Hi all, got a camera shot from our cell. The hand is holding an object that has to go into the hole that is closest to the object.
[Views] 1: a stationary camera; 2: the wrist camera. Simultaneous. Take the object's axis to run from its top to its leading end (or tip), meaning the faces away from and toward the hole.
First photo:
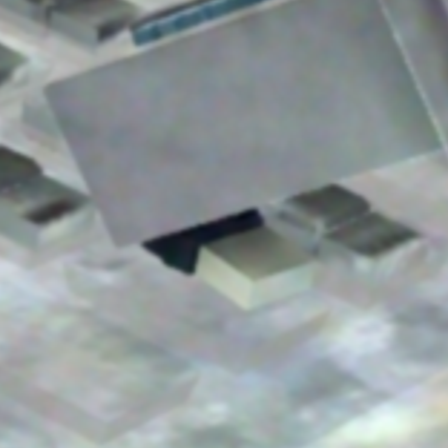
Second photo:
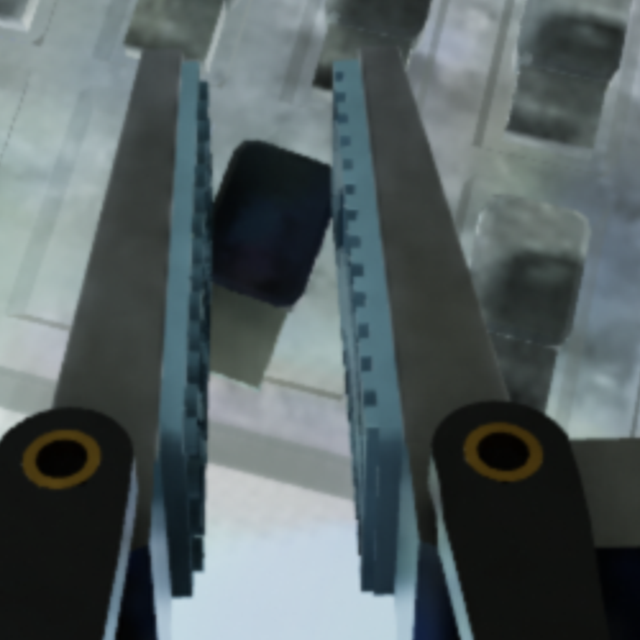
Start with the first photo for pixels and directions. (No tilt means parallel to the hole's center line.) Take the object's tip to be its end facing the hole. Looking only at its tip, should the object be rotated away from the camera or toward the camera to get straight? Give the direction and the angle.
Toward the camera, 2°

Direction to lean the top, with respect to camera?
Away from the camera.

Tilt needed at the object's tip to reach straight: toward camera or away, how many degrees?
Toward, 2°

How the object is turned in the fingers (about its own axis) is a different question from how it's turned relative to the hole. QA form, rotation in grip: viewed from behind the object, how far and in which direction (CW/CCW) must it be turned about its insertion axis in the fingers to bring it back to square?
21° CCW

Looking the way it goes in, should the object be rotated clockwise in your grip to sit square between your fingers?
No

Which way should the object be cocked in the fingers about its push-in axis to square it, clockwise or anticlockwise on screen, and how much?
anticlockwise, 21°

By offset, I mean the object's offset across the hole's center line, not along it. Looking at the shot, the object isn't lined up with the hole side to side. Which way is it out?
Right

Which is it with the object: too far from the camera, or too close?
Too close to the camera, 8 mm.

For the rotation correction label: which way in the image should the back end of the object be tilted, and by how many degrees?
Left, 6°

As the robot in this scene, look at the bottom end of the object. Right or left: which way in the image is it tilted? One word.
left

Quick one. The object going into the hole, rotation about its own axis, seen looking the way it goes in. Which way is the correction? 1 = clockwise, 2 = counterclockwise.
2

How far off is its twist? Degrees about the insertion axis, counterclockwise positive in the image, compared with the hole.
-5
